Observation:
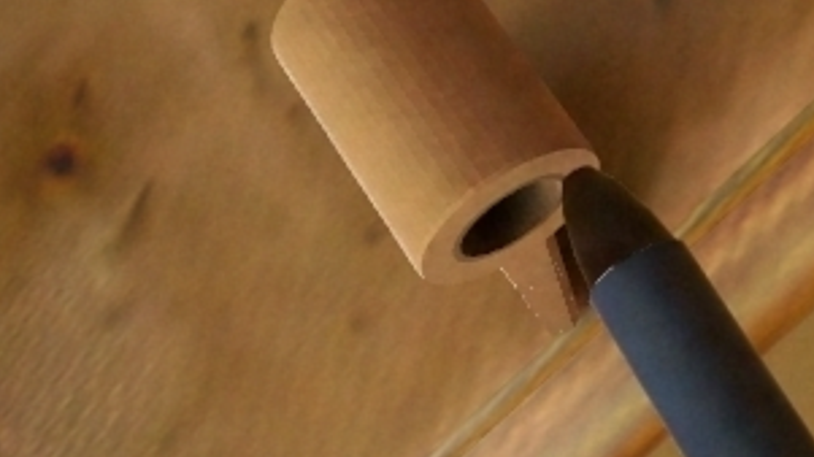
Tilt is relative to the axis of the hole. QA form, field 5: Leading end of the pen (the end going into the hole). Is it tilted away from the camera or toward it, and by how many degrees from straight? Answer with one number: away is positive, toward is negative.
9°
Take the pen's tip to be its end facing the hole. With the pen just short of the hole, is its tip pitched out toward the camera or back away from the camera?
Back away from the camera
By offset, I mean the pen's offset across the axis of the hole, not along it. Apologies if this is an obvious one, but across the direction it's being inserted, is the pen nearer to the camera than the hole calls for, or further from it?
nearer
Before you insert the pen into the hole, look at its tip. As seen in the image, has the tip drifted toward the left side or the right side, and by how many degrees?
The right side, 4 degrees
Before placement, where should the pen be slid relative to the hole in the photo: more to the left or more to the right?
It should be slid more to the left.
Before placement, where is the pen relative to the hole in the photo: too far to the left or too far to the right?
It's too far to the right.
